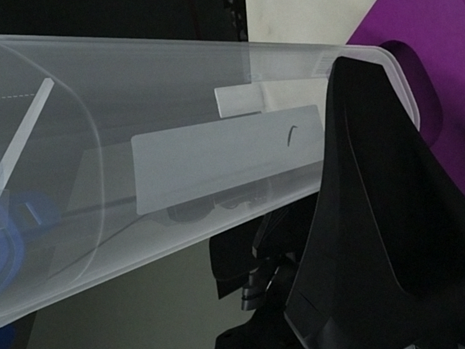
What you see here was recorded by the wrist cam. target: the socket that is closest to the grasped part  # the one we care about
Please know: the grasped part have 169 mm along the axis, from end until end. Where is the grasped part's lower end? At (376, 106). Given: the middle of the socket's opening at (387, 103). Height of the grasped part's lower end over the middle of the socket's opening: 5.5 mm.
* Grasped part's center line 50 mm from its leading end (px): (293, 122)
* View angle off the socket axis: 47.3°
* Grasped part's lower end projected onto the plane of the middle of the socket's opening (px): (383, 105)
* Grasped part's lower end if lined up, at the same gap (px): (380, 104)

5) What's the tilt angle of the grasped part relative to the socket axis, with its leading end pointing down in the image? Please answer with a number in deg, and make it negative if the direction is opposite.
1.9

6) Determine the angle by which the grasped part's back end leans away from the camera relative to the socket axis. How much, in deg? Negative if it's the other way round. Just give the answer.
0.6

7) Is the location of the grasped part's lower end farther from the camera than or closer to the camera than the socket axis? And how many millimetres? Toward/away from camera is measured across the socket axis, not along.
Farther, 4.2 mm
